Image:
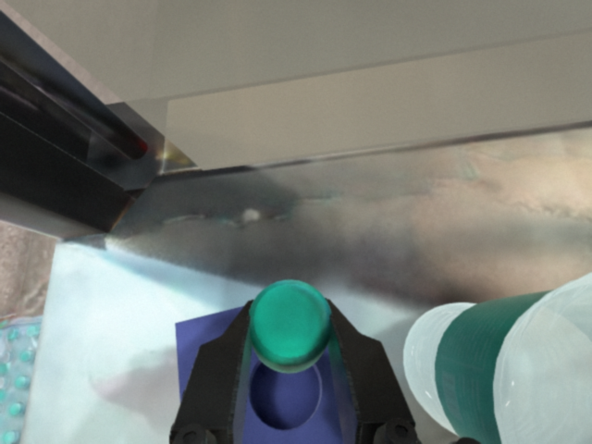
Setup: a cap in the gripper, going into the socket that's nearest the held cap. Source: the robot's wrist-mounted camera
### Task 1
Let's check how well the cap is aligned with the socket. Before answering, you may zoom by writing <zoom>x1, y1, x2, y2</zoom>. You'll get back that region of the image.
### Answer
<zoom>160, 184, 420, 444</zoom>
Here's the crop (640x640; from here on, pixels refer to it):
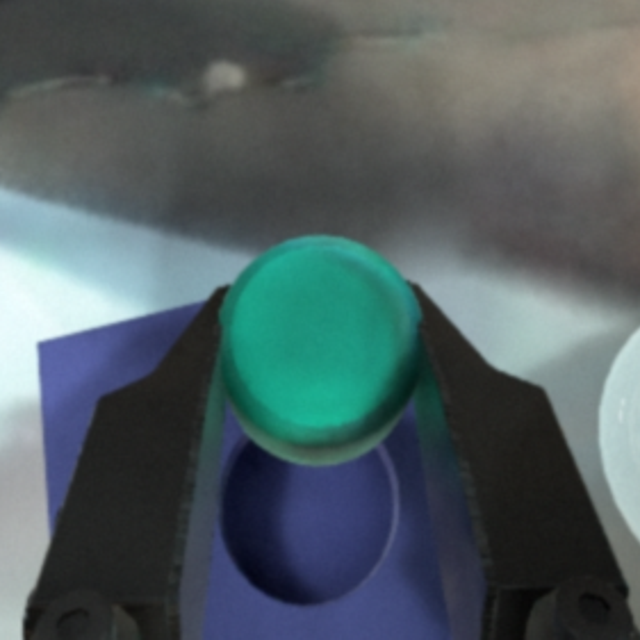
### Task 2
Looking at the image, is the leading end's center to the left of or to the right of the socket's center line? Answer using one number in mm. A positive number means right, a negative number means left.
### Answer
1.3
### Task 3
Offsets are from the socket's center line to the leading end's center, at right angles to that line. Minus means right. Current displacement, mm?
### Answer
-1.3 mm
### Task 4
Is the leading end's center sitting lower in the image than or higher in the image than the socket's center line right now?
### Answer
higher
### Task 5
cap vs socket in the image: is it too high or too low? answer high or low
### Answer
high
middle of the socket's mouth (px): (308, 497)
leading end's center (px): (318, 361)
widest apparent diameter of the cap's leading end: 197 px
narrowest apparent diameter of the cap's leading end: 190 px
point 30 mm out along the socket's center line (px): (308, 478)
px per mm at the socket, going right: 5.7
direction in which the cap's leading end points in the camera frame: [-0.04, 0.54, 0.84]
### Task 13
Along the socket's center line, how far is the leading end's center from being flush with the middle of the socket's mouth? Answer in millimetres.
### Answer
Unclear from nearly end-on: about 12 to 28 mm. A side view would help.
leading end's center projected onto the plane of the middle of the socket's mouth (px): (317, 391)
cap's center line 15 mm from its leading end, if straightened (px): (319, 336)
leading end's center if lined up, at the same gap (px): (308, 483)
